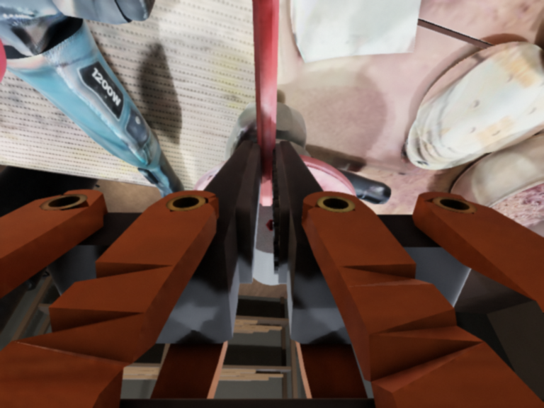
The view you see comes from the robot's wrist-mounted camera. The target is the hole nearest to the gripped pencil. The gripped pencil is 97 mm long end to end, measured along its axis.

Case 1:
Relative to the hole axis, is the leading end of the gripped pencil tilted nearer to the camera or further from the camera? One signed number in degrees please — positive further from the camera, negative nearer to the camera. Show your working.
If it were straight, the gripped pencil would be seen about 39° from end-on
It's seen about 44° from end-on
Its tail end leans 44 - 39 = 5° further from the camera, so its leading end points nearer to the camera
Final answer: -5
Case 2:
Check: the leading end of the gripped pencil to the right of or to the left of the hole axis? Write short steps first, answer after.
Leading end at (266,201), hole at (273,225)
Gap along the axis ≈ 33.4 mm
Pushed straight in, it lands at (266,234)
Its miss has a component of 6.7 px to the left
Scale that way ≈ 1.59 px/mm
Offset = 6.7 / 1.59 = 4.2 mm
Final answer: Left
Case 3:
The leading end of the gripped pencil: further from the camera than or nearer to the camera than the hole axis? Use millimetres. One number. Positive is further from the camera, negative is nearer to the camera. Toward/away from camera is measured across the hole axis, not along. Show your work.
Leading end at (266,201), hole at (273,225)
Gap along the axis ≈ 33.4 mm
Pushed straight in, it lands at (266,234)
Its miss has a component of 10.0 px nearer to the camera
Scale that way ≈ 1.36 px/mm
Offset = 10.0 / 1.36 = 7.4 mm
Final answer: -7.4
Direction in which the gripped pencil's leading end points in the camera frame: [-0.01, 0.69, 0.72]
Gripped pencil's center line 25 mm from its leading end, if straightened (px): (266,165)
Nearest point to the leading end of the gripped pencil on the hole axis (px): (274,190)
